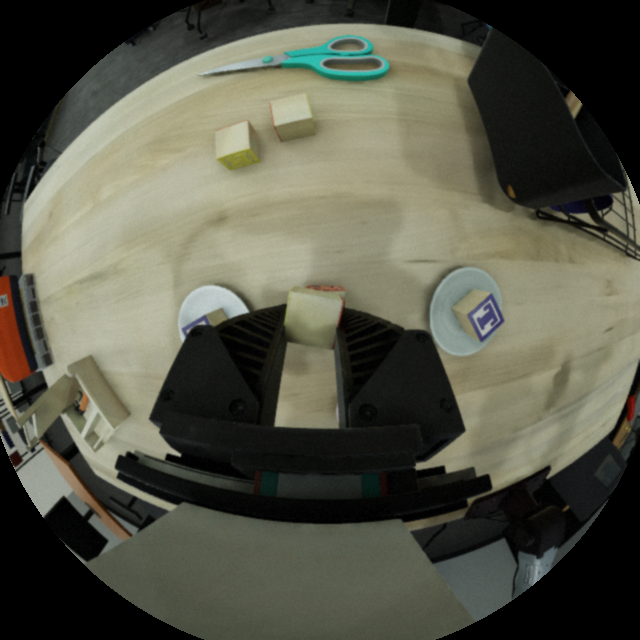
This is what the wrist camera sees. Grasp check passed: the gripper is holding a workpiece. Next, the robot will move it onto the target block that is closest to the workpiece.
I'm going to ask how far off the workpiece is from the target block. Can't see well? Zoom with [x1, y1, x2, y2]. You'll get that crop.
[250, 230, 370, 350]
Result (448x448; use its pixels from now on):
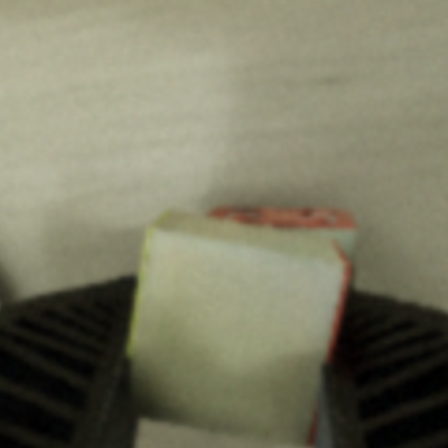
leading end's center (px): x=237, y=303
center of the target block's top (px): x=276, y=302
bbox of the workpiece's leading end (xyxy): [143, 209, 335, 393]
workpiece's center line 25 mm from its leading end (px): x=232, y=335
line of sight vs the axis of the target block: 12°
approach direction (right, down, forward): [0.06, -0.23, 0.97]
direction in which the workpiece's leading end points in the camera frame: [0.00, -0.23, 0.97]
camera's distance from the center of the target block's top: 16.4 cm
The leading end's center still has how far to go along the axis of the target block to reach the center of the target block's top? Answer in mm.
Unclear when looking along the axis: probably 0 to 13 mm. A look from the side would help.
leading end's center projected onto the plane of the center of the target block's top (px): x=241, y=295
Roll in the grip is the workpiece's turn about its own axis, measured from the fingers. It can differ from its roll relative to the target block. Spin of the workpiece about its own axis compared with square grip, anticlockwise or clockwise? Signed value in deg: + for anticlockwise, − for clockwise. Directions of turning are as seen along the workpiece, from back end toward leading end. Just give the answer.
-9
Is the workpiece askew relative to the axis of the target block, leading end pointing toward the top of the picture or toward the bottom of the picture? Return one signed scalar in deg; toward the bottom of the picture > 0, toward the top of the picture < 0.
0
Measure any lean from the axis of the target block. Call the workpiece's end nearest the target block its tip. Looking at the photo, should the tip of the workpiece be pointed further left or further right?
It should be pointed further right.
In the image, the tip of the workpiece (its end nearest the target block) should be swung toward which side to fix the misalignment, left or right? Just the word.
right
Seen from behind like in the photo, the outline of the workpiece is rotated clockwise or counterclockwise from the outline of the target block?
clockwise
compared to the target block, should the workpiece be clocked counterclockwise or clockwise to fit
counterclockwise
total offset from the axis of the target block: 7 mm
